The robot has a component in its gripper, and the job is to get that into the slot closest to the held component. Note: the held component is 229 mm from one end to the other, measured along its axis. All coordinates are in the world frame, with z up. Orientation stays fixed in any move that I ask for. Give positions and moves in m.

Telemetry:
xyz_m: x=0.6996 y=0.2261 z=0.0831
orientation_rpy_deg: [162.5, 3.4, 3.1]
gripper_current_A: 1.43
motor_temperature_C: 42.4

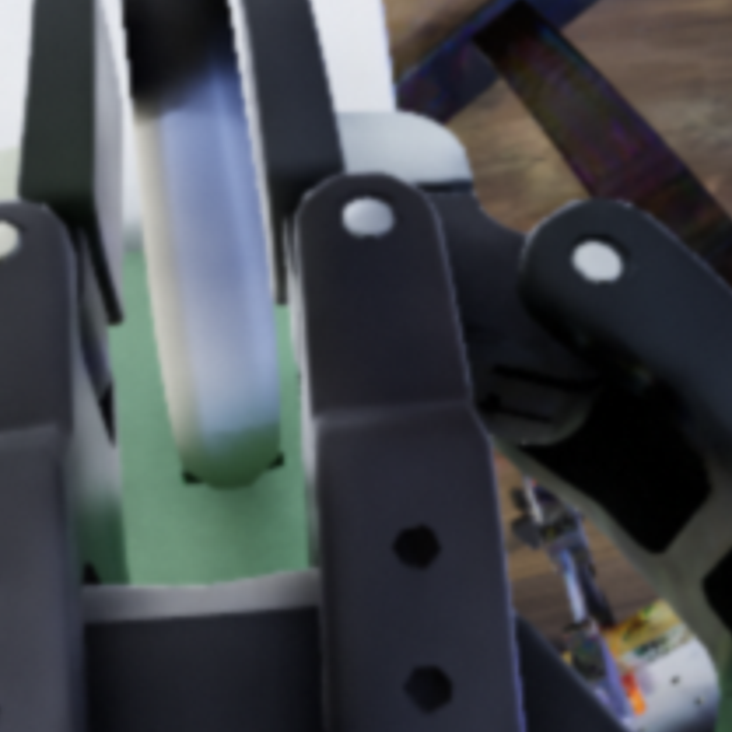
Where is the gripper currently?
x=0.6996 y=0.2261 z=0.0831
